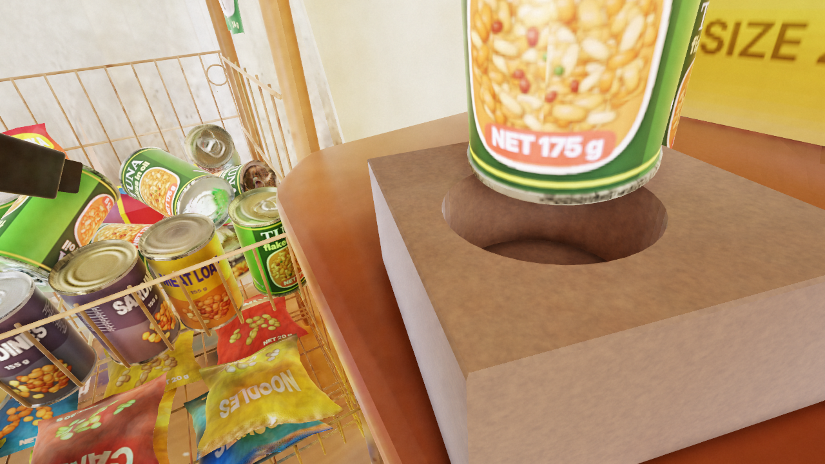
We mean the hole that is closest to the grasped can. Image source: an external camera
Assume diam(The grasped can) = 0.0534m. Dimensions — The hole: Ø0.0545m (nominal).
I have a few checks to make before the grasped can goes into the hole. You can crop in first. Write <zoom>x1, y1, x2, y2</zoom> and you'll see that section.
<zoom>340, 0, 720, 380</zoom>
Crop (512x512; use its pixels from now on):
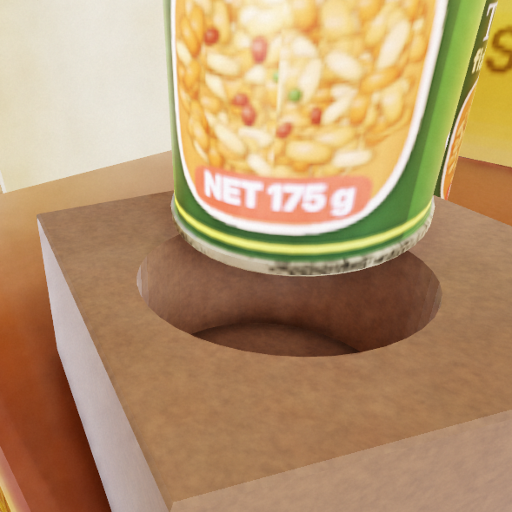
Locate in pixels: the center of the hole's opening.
(278, 272)
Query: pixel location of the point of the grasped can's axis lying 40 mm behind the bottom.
(311, 4)
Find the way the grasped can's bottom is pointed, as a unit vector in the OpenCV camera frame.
[0.15, 0.76, 0.63]
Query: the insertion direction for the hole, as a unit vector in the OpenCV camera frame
[0.09, 0.85, 0.52]
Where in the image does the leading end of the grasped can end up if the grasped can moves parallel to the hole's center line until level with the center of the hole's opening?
(291, 225)
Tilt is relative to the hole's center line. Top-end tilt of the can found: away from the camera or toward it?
The top end is tilted 9° toward the camera.
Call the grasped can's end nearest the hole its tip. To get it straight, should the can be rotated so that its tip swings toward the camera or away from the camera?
Toward the camera
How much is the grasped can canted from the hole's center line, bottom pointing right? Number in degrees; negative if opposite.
1
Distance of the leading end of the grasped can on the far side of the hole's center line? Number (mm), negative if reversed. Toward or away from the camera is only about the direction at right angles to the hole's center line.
23.6
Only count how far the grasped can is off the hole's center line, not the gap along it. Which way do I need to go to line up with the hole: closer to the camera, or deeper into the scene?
Closer to the camera.
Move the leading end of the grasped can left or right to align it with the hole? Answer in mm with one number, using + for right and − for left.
-1.6
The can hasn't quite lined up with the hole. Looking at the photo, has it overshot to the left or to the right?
It has overshot to the right.
